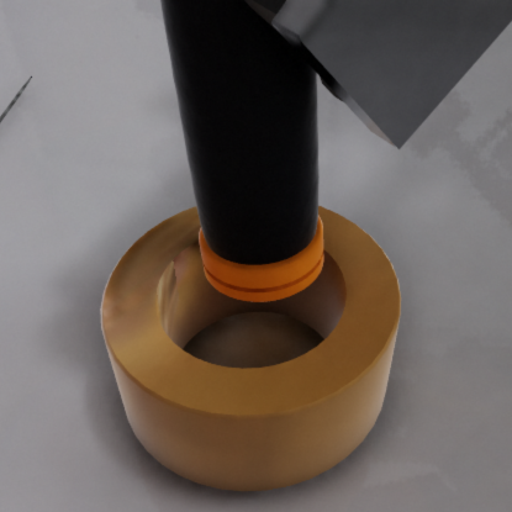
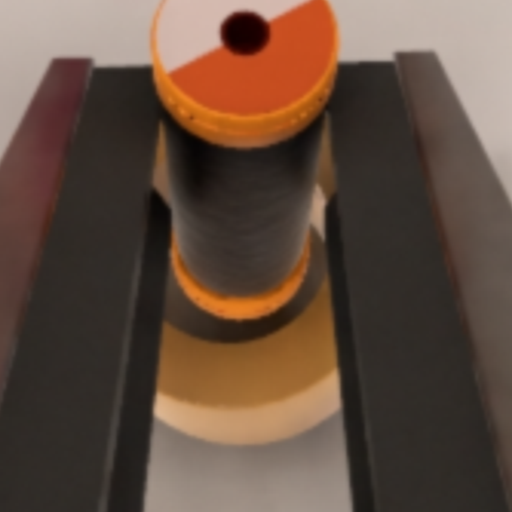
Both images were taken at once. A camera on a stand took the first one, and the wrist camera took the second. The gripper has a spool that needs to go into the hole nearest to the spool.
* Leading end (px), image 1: (263, 262)
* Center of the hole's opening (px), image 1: (251, 292)
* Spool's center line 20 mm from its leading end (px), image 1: (251, 142)
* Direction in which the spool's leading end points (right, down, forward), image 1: [0.09, 0.67, 0.73]
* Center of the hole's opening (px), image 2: (228, 235)
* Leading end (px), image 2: (240, 253)
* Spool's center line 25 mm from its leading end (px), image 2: (241, 176)
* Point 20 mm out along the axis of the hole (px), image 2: (212, 178)
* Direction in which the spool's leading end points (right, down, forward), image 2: [-0.01, 0.55, 0.84]
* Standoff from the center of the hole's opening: 2.7 mm
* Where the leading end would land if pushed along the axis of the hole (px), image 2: (241, 260)
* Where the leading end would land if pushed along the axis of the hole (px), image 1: (263, 276)
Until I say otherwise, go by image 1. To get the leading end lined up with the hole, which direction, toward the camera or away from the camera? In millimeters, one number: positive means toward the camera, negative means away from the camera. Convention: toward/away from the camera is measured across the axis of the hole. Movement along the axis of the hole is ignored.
3.4
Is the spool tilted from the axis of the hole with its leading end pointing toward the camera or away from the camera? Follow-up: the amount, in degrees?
4° toward
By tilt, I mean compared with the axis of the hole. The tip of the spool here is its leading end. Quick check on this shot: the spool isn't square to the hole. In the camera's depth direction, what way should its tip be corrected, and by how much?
Away from the camera, 4°
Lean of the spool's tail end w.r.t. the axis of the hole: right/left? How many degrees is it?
4° left
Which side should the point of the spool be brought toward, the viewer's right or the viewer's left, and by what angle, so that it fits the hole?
The viewer's left, 4°
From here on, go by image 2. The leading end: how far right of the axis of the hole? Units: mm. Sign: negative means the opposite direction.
0.9
